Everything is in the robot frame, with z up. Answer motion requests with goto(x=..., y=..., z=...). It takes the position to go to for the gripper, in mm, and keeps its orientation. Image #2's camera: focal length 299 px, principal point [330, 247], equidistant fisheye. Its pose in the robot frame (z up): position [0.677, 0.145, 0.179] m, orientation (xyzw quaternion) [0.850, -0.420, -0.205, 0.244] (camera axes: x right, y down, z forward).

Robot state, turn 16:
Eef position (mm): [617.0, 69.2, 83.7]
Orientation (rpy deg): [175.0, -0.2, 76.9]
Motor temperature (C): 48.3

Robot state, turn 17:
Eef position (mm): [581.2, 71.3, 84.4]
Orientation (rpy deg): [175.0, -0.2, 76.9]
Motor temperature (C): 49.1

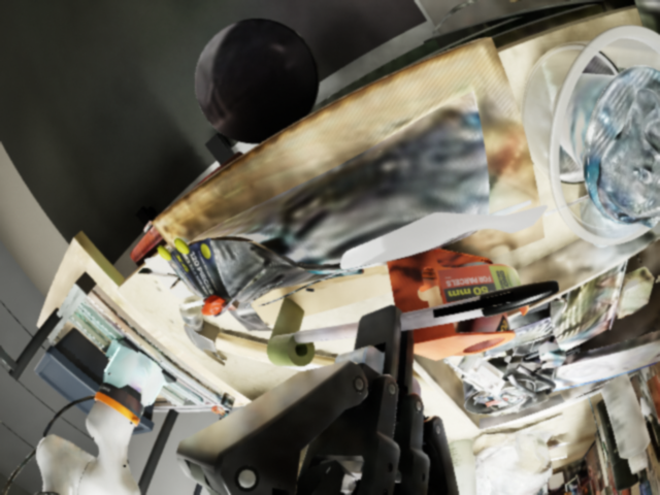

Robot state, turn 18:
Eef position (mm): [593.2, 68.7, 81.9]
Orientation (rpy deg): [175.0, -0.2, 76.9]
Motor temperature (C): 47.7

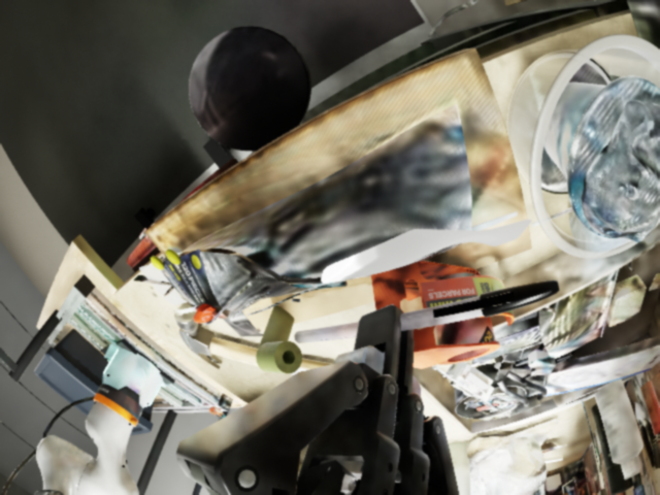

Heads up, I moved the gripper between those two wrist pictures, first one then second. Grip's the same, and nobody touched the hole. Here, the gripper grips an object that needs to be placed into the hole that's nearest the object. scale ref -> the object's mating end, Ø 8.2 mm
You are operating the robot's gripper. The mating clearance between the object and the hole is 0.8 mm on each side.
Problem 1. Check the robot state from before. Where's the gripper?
[593.2, 68.7, 81.9]

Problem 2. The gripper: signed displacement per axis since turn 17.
[12.0, -2.6, -2.5]

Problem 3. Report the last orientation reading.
[175.0, -0.2, 76.9]
